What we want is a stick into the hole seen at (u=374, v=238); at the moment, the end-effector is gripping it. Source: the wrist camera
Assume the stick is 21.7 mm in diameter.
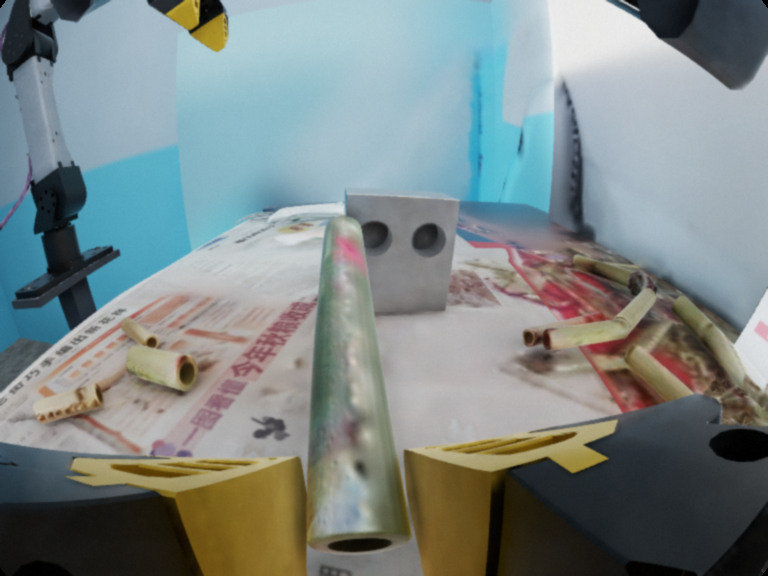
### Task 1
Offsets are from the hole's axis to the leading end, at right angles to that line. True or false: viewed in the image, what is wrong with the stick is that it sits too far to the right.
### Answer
False
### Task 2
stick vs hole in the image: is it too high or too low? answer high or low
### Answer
high
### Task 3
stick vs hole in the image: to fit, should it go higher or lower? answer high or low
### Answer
low
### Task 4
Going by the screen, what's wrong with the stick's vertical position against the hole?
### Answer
It's high
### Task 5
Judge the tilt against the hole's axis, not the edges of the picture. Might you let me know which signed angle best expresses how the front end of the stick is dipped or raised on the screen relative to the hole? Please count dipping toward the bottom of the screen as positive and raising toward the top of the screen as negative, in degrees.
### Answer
-9°
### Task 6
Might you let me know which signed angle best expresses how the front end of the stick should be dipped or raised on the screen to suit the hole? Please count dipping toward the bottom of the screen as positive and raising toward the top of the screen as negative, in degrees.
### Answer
+9°
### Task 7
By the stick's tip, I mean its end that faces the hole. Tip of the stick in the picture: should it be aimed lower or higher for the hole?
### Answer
lower
